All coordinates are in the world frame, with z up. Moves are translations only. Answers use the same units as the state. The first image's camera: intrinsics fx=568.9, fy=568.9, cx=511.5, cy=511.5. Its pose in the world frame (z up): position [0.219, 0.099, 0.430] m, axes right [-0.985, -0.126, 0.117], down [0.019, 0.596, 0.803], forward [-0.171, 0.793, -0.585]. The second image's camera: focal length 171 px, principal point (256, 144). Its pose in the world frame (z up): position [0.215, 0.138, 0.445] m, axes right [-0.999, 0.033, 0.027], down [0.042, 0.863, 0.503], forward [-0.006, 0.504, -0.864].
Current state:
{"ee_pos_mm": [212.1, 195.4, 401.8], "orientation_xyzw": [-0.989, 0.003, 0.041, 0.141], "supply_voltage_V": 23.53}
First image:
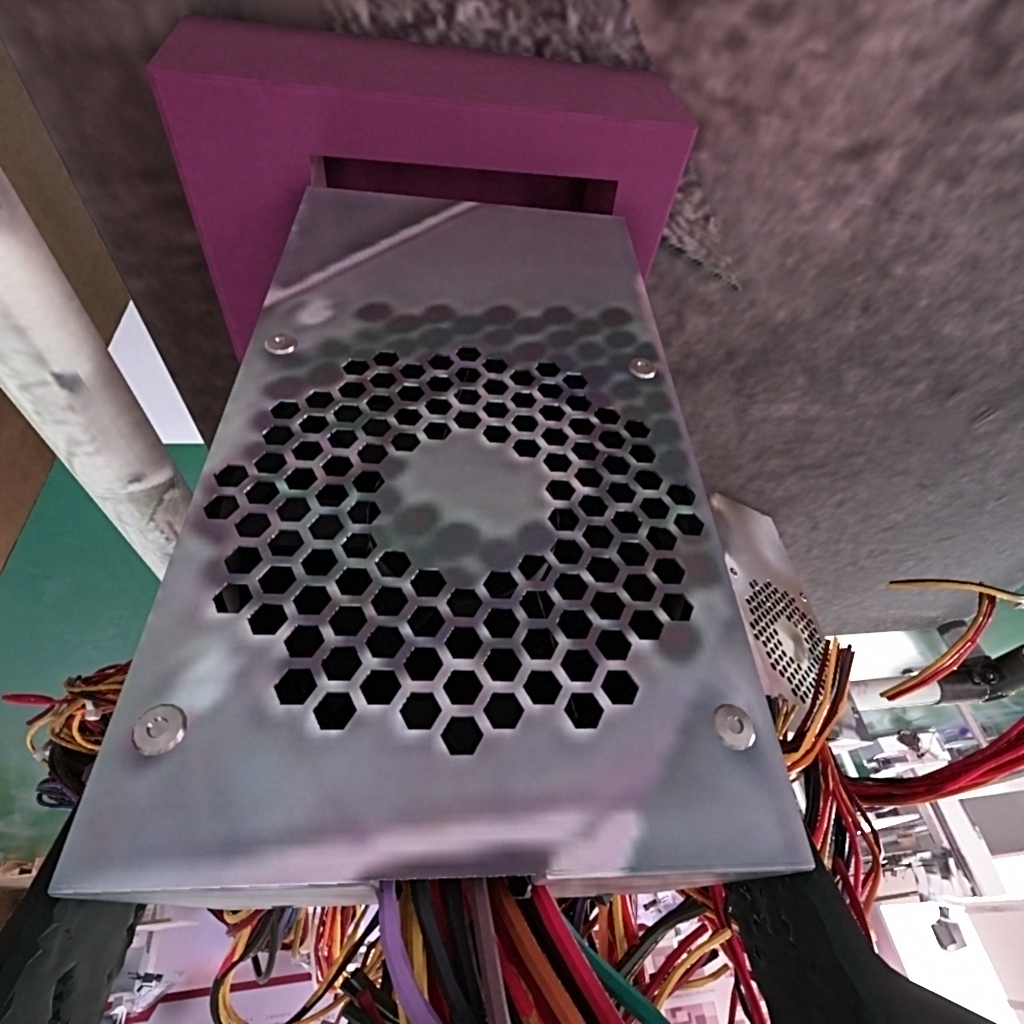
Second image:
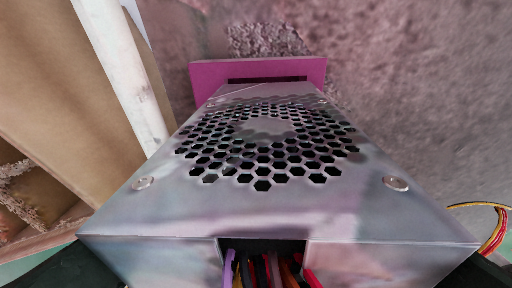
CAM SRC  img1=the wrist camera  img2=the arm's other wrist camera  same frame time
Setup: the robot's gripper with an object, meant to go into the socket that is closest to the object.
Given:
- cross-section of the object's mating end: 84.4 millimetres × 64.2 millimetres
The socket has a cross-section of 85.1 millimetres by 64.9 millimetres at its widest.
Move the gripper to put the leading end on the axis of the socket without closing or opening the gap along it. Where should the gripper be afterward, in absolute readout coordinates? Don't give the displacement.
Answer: [211.8, 192.7, 401.8]
